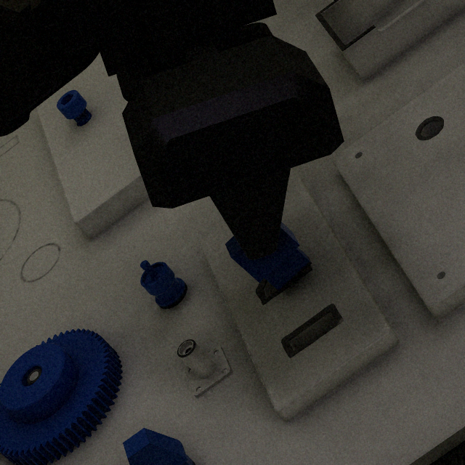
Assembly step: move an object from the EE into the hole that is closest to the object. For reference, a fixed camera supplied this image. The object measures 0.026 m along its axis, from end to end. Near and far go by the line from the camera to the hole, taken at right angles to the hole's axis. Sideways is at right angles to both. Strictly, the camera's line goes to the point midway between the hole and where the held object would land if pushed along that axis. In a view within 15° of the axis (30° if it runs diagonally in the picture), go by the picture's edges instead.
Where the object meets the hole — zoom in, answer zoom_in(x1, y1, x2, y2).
zoom_in(240, 220, 350, 330)
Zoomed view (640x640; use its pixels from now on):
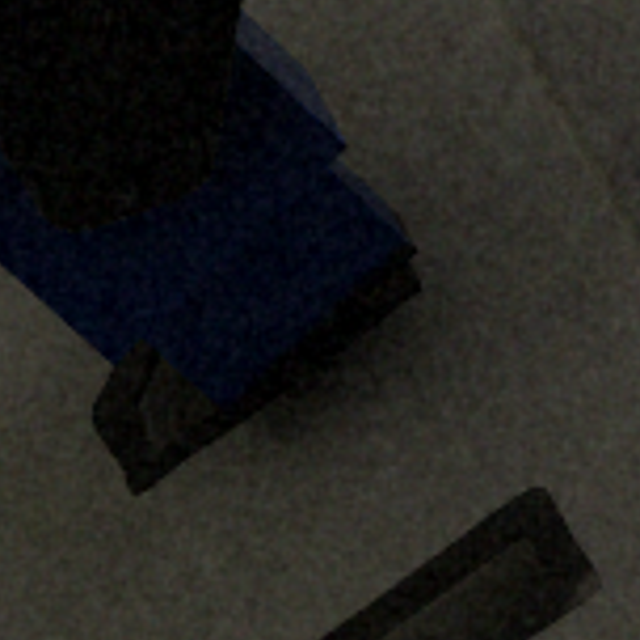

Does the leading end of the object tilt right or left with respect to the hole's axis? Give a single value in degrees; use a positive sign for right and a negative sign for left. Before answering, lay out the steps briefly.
Leading end at (313, 310)
10 mm back along its center line: (213, 219)
If it were straight, that would be at (234, 216)
The difference has a component of 18.3 px left
At about 15.28 px/mm, that's 18.3 / 15.28 = 1.2 mm
Its tail end leans asin(1.2 / 10) = 7° that way, so its leading end points right
Final answer: 7

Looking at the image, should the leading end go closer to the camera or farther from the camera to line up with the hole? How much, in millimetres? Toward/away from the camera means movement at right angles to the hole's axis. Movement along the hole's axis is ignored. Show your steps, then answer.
Leading end at (313, 310), hole at (245, 332)
Gap along the axis ≈ 3.1 mm
Pushed straight in, it lands at (336, 339)
Its miss has a component of 63.7 px closer to the camera
Scale that way ≈ 9.06 px/mm
Offset = 63.7 / 9.06 = 7.0 mm
Final answer: 7.0 mm farther

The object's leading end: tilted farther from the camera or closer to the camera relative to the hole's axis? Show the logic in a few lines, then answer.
If it were straight, the object would be seen about 53° from end-on
It's seen about 62° from end-on
Its tail end leans 62 - 53 = 9° farther from the camera, so its leading end points closer to the camera
Final answer: closer
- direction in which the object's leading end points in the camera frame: [0.67, 0.60, 0.43]
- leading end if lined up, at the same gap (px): (221, 304)
